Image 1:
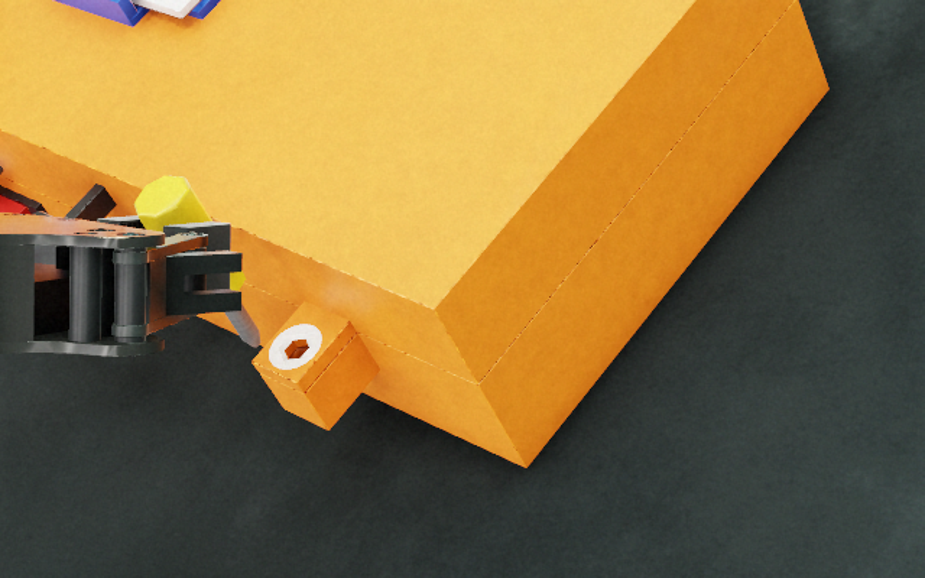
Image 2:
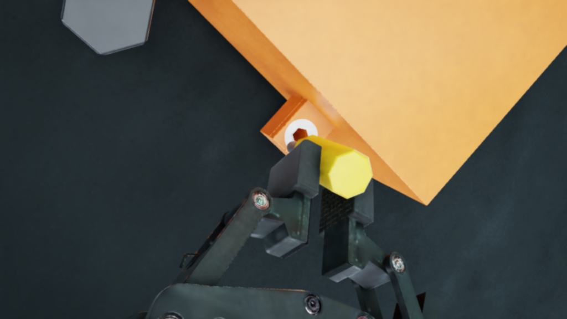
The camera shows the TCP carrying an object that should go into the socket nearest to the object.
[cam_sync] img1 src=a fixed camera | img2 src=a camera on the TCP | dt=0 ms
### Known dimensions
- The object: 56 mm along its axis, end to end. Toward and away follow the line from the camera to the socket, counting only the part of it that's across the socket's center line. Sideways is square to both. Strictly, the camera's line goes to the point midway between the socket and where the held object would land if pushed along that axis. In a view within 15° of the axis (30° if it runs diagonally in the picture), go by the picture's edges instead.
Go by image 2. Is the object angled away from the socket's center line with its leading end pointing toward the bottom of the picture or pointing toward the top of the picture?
Down

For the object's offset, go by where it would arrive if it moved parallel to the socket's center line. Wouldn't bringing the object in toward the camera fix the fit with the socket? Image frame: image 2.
No

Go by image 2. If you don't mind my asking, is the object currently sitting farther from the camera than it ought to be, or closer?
closer
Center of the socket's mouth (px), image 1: [295, 346]
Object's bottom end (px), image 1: [256, 344]
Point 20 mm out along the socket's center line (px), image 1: [262, 297]
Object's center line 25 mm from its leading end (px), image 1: [215, 280]
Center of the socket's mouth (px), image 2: [301, 136]
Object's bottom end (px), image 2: [289, 145]
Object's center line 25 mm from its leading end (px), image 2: [312, 156]
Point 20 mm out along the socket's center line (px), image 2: [319, 145]
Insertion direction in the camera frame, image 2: [-0.30, -0.21, 0.93]
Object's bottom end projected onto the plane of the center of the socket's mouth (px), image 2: [284, 142]
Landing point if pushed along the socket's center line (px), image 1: [268, 361]
